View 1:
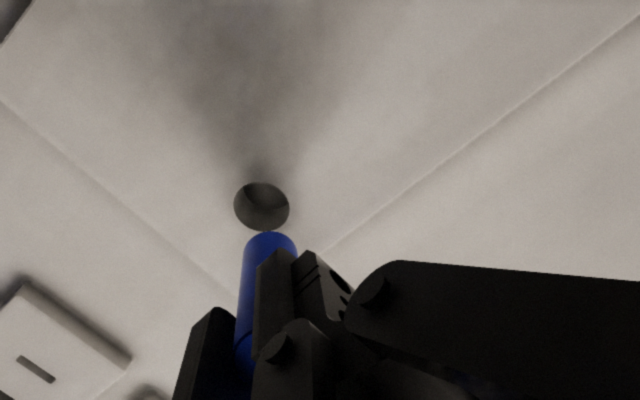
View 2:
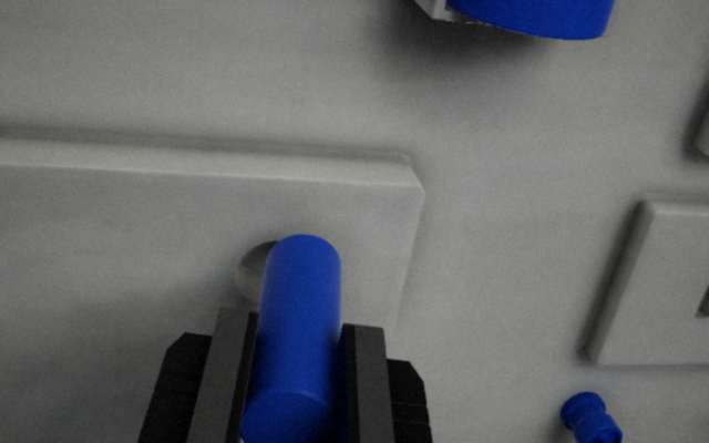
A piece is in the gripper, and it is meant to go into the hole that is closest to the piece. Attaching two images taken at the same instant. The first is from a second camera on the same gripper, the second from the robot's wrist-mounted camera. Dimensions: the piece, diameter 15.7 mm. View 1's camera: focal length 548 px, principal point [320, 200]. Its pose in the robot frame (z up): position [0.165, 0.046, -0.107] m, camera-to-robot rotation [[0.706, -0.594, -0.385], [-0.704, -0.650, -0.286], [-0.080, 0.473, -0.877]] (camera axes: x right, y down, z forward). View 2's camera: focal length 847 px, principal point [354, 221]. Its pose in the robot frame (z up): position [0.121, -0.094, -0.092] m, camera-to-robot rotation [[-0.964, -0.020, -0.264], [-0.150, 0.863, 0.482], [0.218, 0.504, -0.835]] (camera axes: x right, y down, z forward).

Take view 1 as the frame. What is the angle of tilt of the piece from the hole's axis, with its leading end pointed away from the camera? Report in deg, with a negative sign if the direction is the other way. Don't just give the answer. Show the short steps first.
Leading end at [270, 255]
10 mm back along its center line: [270, 271]
If it were straight, that would be at [264, 276]
The difference has a component of 5.6 px nearer to the camera
At about 2.96 px/mm, that's 5.6 / 2.96 = 1.9 mm
Its tail end leans asin(1.9 / 10) = 11° that way, so its leading end points further from the camera
So: 11
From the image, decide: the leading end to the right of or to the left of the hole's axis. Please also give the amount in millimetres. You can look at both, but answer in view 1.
Right, 6.8 mm
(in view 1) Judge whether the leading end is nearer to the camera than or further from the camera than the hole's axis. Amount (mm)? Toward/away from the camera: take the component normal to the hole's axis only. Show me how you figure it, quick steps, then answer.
View 1: leading end at [270, 255], hole at [261, 207]
View 2: leading end at [303, 265], hole at [274, 273]
Let g be the gap along the axis, d the offset away from view 1's camera, and s the offset to the right in view 1
s ≈ 6.8 mm
In view 1 it looks 12.2 mm out along the axis: 0.52 g + 0.86 d - 0.03 s = 12.2
In view 2 it looks 0.0 mm out along the axis: 0.57 g - 0.14 d - 0.81 s = 0.0
Solving: g = 11.5 mm, d = 7.5 mm
So: Further, 7.5 mm
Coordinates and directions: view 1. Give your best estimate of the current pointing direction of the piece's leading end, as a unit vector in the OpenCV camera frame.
[-0.09, -0.34, 0.94]
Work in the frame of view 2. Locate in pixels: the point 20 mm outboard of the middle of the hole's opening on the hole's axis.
[287, 328]
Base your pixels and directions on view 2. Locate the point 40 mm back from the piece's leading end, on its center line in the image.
[291, 391]
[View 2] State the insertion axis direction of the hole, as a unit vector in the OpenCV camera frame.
[-0.22, -0.50, 0.84]
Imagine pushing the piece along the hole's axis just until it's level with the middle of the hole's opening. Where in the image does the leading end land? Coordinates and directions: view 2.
[295, 237]
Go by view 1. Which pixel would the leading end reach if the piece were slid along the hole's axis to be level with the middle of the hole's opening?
[276, 234]
